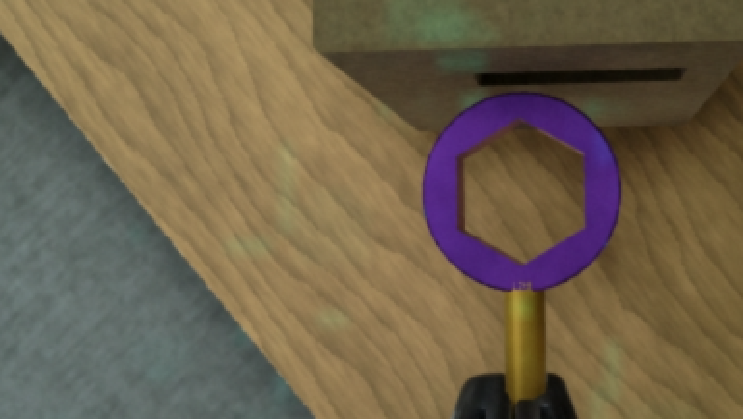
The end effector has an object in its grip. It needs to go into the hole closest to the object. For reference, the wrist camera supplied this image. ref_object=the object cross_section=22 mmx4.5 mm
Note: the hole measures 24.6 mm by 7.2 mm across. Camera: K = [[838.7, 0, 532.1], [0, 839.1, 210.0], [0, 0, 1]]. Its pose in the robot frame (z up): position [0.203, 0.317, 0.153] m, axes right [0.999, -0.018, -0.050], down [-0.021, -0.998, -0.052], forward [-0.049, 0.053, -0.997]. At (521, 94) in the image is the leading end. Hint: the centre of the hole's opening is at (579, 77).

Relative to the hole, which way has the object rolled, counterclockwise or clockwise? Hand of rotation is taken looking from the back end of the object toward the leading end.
counterclockwise

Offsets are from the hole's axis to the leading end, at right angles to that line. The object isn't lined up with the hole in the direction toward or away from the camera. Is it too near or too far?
Too near

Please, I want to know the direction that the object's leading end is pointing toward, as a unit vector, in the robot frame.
[0.01, 1.00, 0.03]

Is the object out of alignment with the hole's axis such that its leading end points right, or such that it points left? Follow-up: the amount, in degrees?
0°

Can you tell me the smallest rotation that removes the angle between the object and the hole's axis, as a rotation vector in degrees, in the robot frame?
[-2, 0, 0]

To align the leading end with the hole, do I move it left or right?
right

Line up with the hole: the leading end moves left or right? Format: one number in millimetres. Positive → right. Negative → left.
6.7

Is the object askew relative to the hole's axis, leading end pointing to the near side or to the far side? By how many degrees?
2° to the near side

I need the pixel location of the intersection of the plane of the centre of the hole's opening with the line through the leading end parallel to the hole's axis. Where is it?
(520, 68)

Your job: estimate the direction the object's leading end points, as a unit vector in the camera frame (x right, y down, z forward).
[-0.01, -1.00, 0.02]

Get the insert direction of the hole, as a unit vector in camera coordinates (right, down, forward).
[-0.02, -1.00, 0.05]

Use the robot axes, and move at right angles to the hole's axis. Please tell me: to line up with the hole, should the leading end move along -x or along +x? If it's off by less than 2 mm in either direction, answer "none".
+x

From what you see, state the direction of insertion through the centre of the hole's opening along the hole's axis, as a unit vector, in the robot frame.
[0.00, 1.00, 0.00]

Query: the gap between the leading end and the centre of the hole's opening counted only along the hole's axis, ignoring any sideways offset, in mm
2.9
